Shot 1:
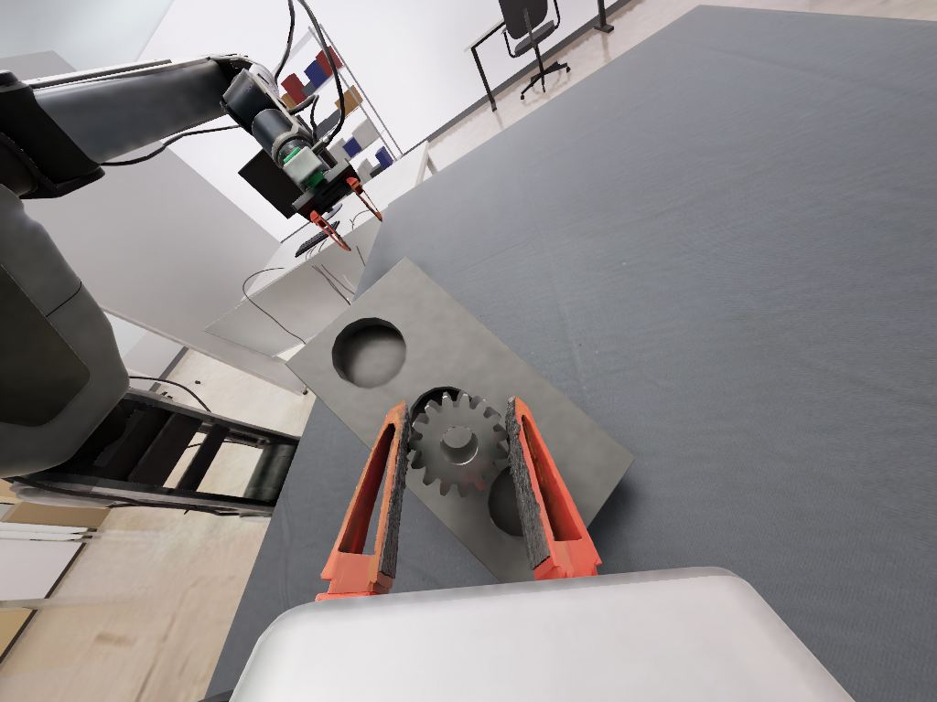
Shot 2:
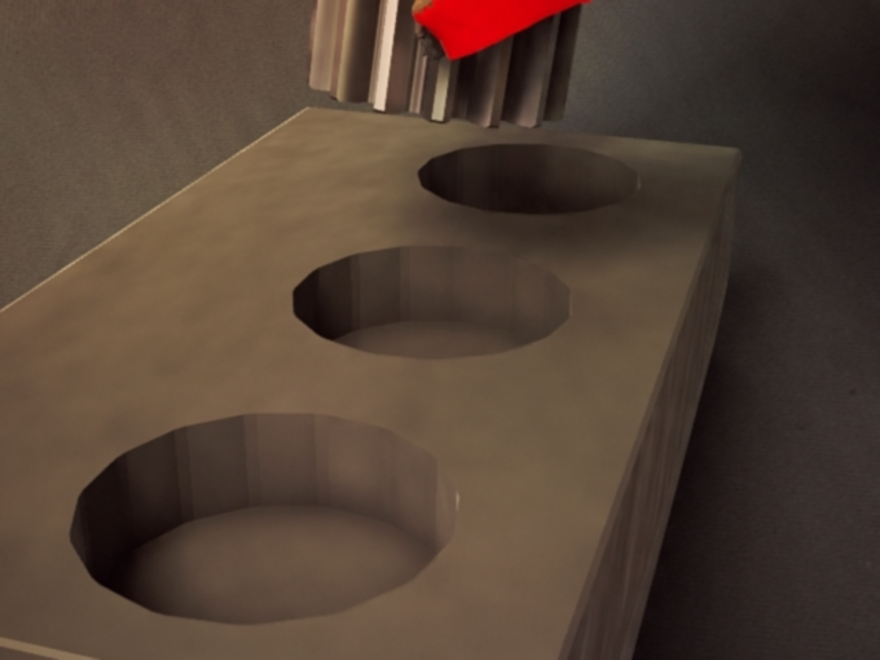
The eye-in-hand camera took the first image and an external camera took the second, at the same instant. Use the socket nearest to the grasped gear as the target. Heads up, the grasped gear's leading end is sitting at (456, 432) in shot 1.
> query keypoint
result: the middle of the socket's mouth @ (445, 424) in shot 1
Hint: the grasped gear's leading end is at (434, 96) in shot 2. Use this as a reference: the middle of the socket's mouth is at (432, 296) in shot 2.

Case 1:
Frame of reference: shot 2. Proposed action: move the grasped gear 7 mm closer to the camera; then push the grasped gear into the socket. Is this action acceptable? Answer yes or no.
No. Tilt the grasped gear's tail end 7.5° left and 4.6° closer to the camera, pivoting on its leading end. Then make that move, and slide it straight in.

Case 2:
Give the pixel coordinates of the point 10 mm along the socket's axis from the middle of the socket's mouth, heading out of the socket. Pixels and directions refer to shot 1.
(444, 424)

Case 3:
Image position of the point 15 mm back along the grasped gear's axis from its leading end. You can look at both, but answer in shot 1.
(458, 439)

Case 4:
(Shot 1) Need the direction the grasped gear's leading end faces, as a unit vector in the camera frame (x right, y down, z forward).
[-0.08, 0.08, 0.99]

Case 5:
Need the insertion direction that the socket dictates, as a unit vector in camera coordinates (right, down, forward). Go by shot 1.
[-0.06, 0.23, 0.97]

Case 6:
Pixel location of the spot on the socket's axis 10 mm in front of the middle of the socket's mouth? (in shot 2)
(433, 240)

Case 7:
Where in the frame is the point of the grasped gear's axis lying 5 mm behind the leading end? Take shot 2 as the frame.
(438, 66)

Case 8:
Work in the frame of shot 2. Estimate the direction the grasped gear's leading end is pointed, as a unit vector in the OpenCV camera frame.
[-0.14, 0.93, 0.35]

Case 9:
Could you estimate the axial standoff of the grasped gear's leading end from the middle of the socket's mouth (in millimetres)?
32

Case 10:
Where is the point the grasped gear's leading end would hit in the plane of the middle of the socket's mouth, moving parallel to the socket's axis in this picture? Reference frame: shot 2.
(433, 279)

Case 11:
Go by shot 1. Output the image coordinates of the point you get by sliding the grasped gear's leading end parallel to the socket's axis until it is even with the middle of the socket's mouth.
(455, 429)
